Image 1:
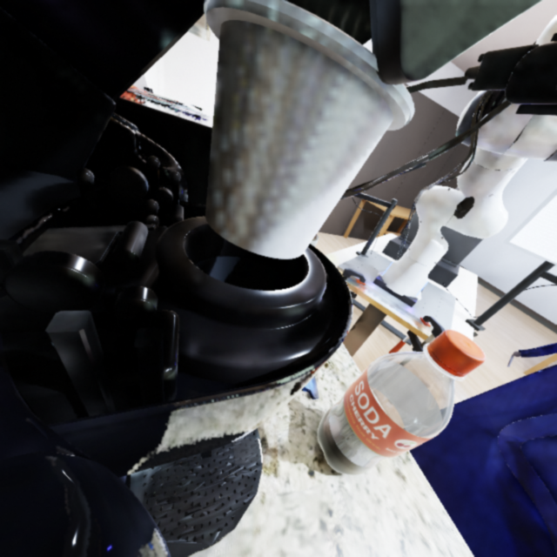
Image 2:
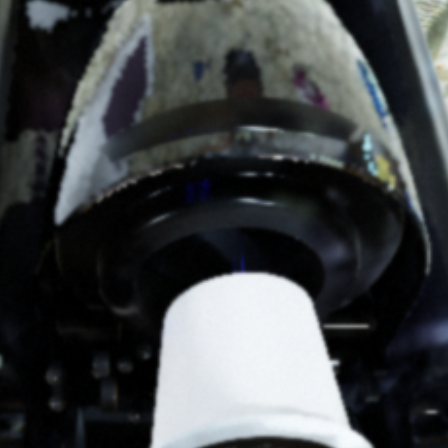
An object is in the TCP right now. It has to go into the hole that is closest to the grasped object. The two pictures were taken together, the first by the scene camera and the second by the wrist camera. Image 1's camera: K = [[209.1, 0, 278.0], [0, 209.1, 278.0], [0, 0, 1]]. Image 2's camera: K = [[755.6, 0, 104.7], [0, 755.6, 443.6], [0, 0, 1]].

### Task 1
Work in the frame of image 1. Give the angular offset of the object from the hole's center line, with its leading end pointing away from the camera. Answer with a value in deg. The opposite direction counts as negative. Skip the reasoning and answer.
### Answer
-1
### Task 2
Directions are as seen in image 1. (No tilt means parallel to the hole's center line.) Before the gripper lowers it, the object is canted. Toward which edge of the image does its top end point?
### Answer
Right
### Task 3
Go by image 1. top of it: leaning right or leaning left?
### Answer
right
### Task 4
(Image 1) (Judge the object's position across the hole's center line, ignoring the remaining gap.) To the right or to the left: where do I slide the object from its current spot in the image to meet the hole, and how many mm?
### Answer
To the left, 0.9 mm
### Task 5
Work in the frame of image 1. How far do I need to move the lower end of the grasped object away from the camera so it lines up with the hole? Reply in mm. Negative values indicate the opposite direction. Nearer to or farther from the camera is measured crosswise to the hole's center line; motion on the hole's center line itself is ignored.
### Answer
+2.0
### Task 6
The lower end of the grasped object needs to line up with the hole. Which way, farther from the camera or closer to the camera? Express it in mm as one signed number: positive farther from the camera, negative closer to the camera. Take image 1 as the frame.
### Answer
+2.0
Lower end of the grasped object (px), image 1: (258, 229)
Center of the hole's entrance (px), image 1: (250, 250)
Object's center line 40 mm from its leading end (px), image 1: (308, 88)
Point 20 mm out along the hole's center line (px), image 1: (263, 198)
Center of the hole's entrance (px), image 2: (226, 289)
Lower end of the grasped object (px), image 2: (237, 322)
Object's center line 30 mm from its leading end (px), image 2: (248, 430)
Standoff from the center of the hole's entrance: 9.8 mm
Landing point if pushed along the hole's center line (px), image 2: (235, 288)
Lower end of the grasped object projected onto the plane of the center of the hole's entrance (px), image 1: (252, 253)
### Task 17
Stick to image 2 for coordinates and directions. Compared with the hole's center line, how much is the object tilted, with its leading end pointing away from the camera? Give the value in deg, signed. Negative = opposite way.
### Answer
+5
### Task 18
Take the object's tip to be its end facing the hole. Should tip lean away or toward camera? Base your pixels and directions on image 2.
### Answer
toward
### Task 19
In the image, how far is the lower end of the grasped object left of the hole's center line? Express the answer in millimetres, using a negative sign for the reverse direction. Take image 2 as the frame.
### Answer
-2.2
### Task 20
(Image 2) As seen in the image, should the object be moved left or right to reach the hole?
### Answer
Left
